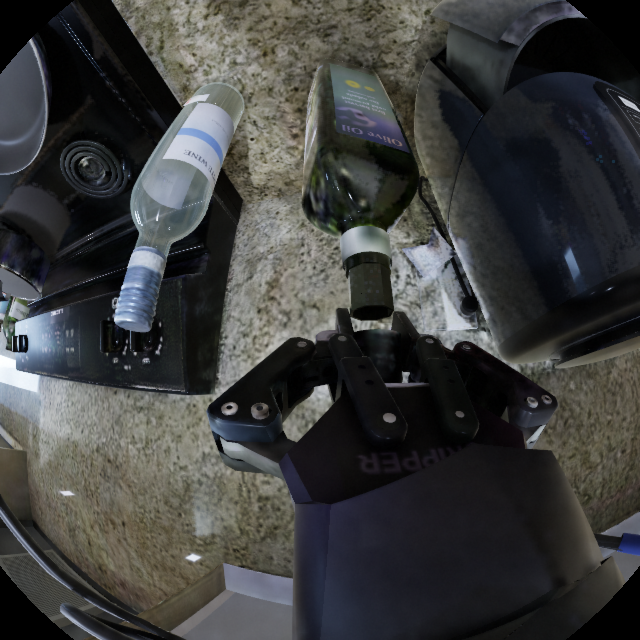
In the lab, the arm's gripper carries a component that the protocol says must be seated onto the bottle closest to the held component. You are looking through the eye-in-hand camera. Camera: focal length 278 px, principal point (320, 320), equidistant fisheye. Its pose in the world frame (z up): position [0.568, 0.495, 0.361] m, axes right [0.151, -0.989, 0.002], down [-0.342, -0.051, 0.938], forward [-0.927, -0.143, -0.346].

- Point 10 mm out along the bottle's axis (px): (372, 330)
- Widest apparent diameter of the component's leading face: 53 px
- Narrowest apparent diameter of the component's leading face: 13 px
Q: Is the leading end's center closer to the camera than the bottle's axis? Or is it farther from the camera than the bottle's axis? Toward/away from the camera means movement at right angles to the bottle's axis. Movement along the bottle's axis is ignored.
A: Farther
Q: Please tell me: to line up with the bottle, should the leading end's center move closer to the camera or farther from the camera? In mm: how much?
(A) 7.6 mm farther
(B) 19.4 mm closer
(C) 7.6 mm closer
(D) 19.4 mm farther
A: C
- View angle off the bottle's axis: 69 degrees
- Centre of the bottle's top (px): (371, 313)
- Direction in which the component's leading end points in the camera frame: [0.02, -0.95, 0.30]
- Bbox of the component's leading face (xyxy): [347, 329, 401, 342]
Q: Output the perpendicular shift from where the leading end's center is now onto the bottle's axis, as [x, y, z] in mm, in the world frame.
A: [6.9, 3.2, 0.0]
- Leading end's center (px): (374, 336)
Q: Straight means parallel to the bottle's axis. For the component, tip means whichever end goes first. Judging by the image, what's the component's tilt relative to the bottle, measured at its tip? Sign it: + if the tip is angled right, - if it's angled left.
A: 2°
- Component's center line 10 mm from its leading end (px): (374, 353)
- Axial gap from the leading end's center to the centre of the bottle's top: 11.1 mm
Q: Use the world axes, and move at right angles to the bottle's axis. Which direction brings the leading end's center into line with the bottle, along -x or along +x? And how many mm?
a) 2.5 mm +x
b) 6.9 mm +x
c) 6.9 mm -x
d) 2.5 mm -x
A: b
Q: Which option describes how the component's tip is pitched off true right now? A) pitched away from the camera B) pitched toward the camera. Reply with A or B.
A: B
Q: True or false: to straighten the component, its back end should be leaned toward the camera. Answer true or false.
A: true
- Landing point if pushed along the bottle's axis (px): (373, 318)
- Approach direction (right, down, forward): [0.00, -0.94, 0.35]
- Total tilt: 3 degrees
